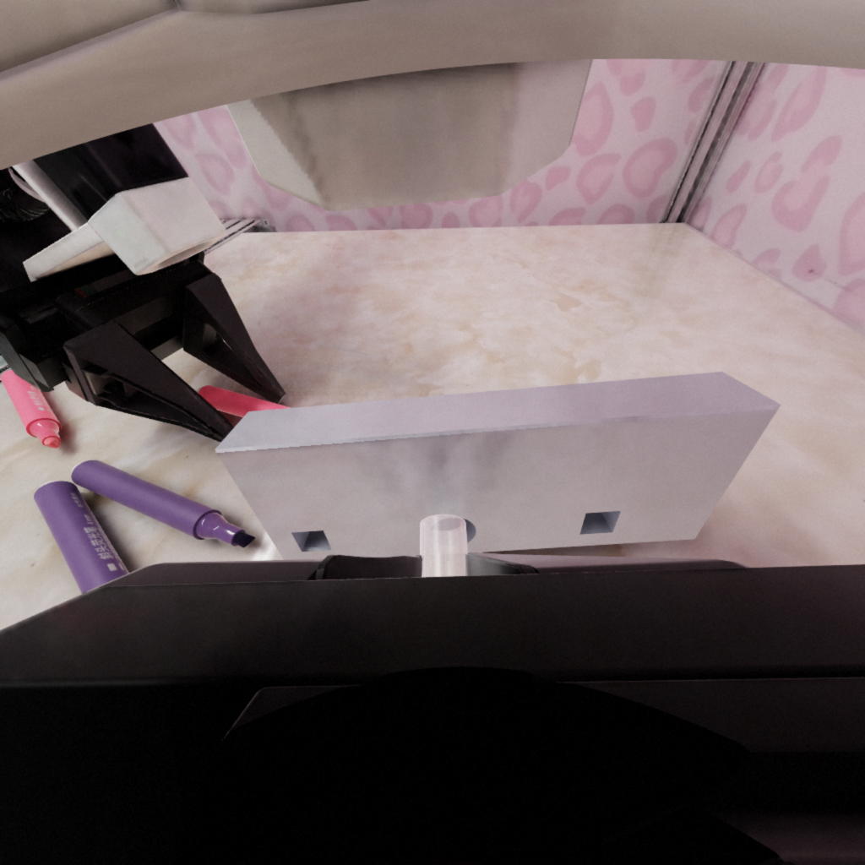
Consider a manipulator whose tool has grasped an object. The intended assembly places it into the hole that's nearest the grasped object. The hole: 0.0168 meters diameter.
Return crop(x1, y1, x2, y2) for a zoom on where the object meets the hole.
crop(350, 380, 540, 570)
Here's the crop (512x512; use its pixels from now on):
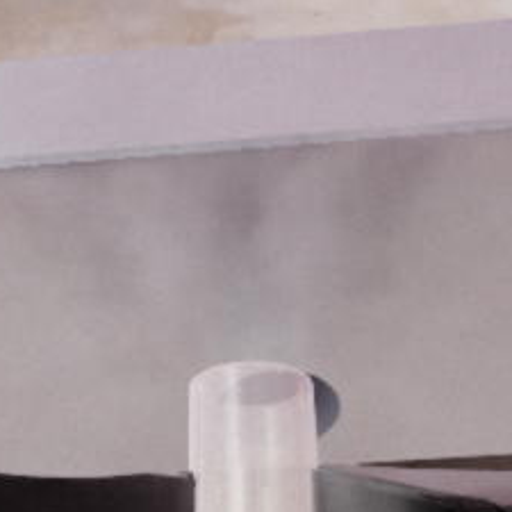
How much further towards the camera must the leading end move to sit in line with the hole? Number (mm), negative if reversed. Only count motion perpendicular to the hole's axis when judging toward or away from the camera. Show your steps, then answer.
Leading end at [251, 386], hole at [278, 410]
Gap along the axis ≈ 5.1 mm
Pushed straight in, it lands at [249, 353]
Its miss has a component of 58.0 px towards the camera
Scale that way ≈ 4.92 px/mm
Offset = 58.0 / 4.92 = 11.8 mm
Answer: -11.8
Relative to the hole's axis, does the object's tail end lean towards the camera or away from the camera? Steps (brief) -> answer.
Leading end at [251, 386]
10 mm back along its center line: [253, 470]
If it were straight, that would be at [254, 458]
The difference has a component of 14.1 px away from the camera
At about 5.18 px/mm, that's 14.1 / 5.18 = 2.7 mm
Its tail end leans asin(2.7 / 10) = 16° that way, so its leading end points towards the camera
Answer: Away
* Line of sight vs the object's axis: 68 deg
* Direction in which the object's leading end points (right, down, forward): [-0.01, -0.78, 0.62]
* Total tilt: 16 deg
